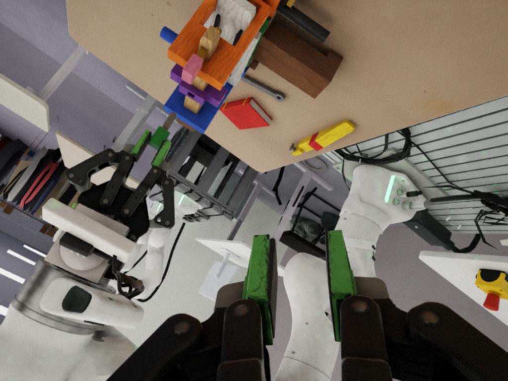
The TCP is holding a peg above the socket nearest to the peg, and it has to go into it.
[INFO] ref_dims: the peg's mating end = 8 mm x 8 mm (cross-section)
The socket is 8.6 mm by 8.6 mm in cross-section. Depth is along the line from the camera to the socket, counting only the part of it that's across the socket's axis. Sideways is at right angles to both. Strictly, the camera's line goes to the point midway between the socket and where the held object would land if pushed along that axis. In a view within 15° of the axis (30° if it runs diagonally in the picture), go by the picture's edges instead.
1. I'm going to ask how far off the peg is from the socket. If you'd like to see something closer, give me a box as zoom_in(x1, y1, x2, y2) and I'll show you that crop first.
zoom_in(140, 70, 240, 170)
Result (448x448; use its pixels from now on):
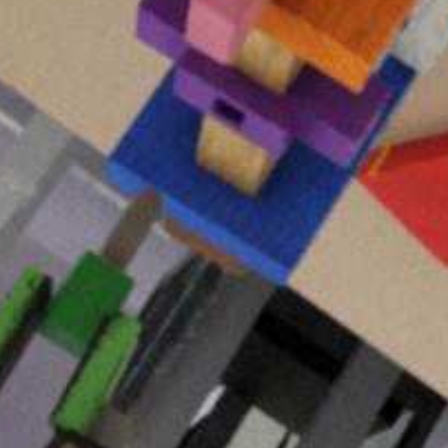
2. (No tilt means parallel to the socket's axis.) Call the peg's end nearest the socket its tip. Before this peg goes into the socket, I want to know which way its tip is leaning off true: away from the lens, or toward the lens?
Away from the lens
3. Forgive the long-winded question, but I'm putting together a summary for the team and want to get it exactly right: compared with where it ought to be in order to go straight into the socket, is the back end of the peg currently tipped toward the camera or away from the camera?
Toward
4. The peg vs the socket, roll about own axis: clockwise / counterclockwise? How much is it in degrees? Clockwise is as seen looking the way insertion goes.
Unclear from this view: probably between 42° clockwise and 7° clockwise. I'd look again from closer, or from another side.
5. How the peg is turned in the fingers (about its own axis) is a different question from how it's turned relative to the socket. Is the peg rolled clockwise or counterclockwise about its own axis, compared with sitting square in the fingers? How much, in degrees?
Unclear from this view: probably between 23° clockwise and 13° counterclockwise. A closer look or another angle would help.
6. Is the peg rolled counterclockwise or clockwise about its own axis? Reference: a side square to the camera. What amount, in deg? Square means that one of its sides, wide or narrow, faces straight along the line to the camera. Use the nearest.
Can't tell exactly from this view: somewhere between 33° clockwise and 2° counterclockwise. A closer look or another angle would help.
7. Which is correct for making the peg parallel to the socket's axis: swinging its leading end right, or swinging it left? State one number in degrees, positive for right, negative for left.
3
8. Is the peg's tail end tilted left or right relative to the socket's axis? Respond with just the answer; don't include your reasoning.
Right
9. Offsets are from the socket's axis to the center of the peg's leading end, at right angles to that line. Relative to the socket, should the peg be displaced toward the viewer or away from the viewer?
Toward the viewer
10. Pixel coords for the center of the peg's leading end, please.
(153, 193)
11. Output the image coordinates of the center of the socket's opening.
(229, 113)
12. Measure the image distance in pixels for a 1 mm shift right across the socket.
3.6
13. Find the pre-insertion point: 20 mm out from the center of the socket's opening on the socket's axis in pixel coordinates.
(193, 165)
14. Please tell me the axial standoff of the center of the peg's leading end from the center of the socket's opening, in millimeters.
32.4
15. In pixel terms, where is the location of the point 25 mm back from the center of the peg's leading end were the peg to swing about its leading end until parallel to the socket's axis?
(106, 262)
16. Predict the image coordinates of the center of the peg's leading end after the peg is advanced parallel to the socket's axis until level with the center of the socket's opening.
(211, 107)
